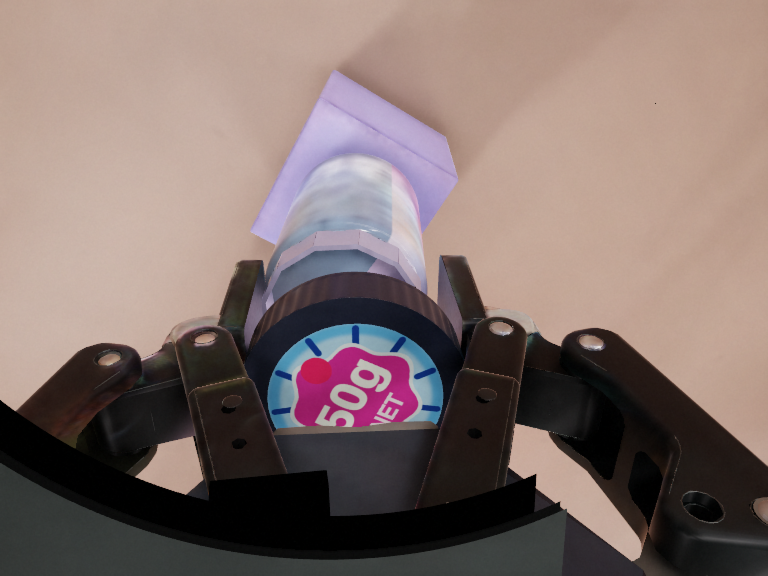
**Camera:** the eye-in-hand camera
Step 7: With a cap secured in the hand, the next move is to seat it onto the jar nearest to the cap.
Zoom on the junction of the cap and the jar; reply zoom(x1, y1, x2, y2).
zoom(220, 200, 550, 530)
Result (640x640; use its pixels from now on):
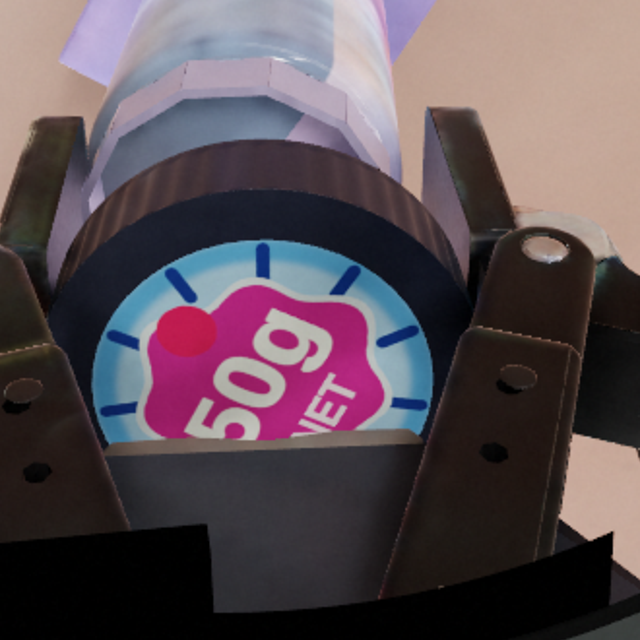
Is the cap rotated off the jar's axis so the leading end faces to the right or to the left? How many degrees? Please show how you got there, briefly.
Leading end at [262, 326]
10 mm back along its center line: [262, 372]
If it were straight, that would be at [257, 377]
The difference has a component of 3.9 px to the right
At about 8.47 px/mm, that's 3.9 / 8.47 = 0.5 mm
Its rear end leans asin(0.5 / 10) = 3° that way, so its leading end points to the left
Final answer: left, 3°
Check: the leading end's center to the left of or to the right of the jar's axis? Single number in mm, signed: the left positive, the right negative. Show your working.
Leading end at [262, 326], jar at [238, 227]
Gap along the axis ≈ 23.7 mm
Pushed straight on, it lands at [270, 226]
Its miss has a component of 31.6 px to the right
Scale that way ≈ 6.98 px/mm
Offset = 31.6 / 6.98 = 4.5 mm
Final answer: -4.5
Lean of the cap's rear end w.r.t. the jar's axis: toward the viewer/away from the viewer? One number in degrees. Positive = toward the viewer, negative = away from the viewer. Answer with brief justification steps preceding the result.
If it were straight, the cap would be seen about 37° from end-on
It's seen about 33° from end-on
Its rear end leans 37 - 33 = 4° toward the viewer, so its leading end points away from the viewer
Final answer: 4
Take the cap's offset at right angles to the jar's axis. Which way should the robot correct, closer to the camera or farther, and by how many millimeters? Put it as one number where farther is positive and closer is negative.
+0.7 mm
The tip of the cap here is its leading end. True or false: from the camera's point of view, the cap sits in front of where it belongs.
True
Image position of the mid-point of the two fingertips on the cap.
[264, 167]
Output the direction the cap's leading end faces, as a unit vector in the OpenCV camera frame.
[-0.04, -0.42, 0.90]
